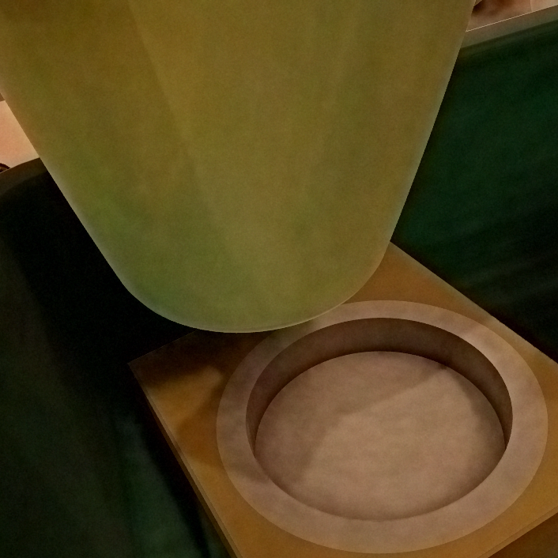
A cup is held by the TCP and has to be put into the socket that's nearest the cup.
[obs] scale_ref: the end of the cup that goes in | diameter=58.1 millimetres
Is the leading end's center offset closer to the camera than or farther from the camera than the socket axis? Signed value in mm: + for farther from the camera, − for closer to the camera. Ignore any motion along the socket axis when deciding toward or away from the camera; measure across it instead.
16.1

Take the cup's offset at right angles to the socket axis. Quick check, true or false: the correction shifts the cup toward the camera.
True

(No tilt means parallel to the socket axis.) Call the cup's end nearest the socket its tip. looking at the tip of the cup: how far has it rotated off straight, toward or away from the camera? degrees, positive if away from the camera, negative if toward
+3.3°

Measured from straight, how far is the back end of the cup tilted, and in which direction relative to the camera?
3.3°, toward the camera

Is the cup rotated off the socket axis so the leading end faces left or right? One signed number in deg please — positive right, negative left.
-5.5

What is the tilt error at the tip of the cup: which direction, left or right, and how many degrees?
Left, 5.5°

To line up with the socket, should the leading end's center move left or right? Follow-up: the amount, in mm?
right, 21.2 mm

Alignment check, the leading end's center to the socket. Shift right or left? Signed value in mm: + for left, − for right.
-21.2

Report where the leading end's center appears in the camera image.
(250, 243)

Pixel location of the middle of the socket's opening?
(373, 404)

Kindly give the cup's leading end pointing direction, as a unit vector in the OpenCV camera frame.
[0.05, 0.61, 0.79]

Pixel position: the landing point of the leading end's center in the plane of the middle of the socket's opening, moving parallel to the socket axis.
(277, 367)
